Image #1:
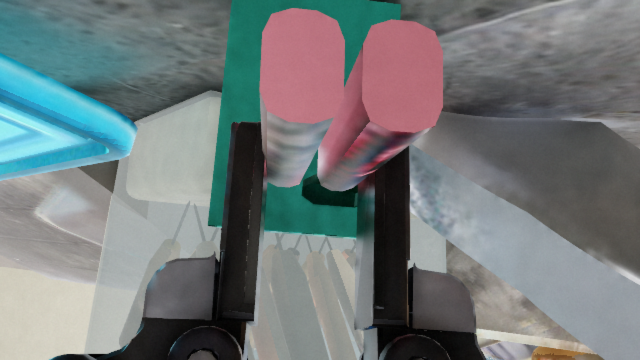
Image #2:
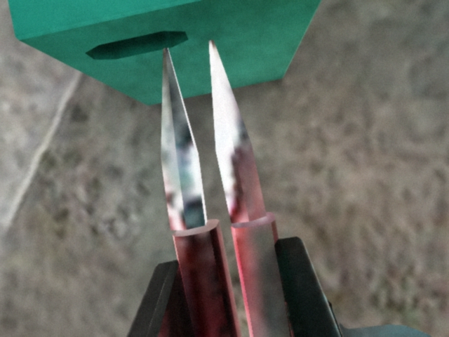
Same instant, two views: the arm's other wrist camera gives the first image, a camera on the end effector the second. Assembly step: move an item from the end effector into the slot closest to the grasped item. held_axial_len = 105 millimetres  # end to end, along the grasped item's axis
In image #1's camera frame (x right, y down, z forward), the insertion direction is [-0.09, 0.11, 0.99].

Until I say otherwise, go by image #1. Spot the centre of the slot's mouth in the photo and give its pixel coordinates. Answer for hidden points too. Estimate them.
(336, 190)
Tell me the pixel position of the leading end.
(304, 178)
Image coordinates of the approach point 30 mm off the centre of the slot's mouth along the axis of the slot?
(349, 179)
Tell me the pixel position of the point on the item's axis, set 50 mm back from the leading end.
(319, 149)
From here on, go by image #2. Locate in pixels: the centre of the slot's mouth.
(137, 46)
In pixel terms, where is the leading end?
(188, 43)
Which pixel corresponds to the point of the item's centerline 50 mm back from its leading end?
(227, 259)
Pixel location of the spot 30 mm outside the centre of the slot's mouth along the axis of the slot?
(163, 180)
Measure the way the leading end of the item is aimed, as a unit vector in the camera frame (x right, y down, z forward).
[-0.18, -0.98, -0.04]
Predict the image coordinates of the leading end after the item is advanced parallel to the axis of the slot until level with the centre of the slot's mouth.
(187, 40)
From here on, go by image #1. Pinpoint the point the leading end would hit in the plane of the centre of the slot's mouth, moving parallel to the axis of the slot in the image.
(304, 178)
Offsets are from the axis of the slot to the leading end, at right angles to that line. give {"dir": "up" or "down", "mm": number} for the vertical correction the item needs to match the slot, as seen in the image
{"dir": "down", "mm": 3.9}
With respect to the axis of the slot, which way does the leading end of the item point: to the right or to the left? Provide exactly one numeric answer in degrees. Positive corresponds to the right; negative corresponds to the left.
0
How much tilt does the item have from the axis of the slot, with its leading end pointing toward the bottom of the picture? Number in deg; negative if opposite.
1
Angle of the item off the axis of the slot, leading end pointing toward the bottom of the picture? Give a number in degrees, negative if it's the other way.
1
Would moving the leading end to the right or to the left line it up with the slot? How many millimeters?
right, 10.3 mm
